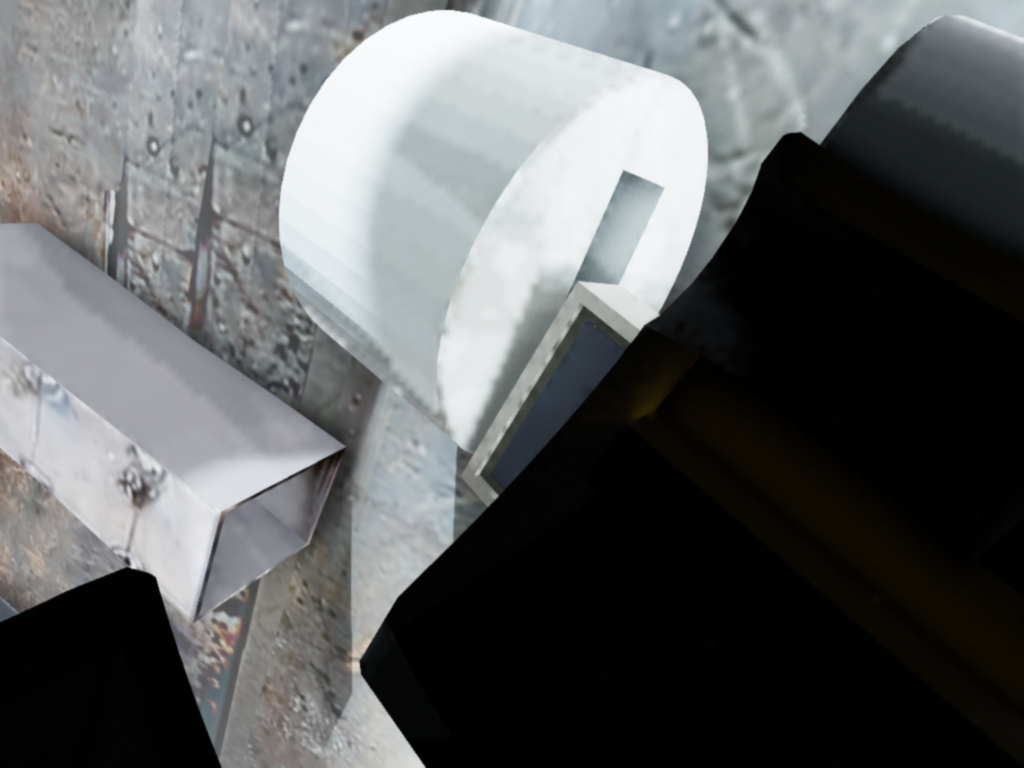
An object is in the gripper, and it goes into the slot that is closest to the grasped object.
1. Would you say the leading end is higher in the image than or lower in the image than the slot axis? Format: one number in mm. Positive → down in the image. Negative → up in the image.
18.1
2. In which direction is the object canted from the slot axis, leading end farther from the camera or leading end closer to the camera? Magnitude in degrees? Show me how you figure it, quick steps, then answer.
If it were straight, the object would be seen about 64° from end-on
It's seen about 67° from end-on
Its back end leans 67 - 64 = 3° farther from the camera, so its leading end points closer to the camera
Answer: Closer, 3°
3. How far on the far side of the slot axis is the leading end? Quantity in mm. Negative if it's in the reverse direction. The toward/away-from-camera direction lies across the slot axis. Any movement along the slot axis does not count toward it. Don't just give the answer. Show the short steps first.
Leading end at (537, 384), slot at (592, 295)
Gap along the axis ≈ 4.6 mm
Pushed straight in, it lands at (518, 370)
Its miss has a component of 21.9 px closer to the camera
Scale that way ≈ 2.58 px/mm
Offset = 21.9 / 2.58 = 8.5 mm
Answer: -8.5
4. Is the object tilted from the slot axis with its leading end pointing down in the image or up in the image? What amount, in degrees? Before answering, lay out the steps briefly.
Leading end at (537, 384)
10 mm back along its center line: (579, 423)
If it were straight, that would be at (583, 416)
The difference has a component of 7.9 px down in the image
At about 6.18 px/mm, that's 7.9 / 6.18 = 1.3 mm
Its back end leans asin(1.3 / 10) = 7° that way, so its leading end points up in the image
Answer: Up, 7°
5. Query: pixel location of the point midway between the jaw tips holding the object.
(861, 659)
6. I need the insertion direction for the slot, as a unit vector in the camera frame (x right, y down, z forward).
[-0.71, -0.52, 0.47]
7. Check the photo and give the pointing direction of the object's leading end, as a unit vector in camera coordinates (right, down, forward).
[-0.65, -0.63, 0.42]
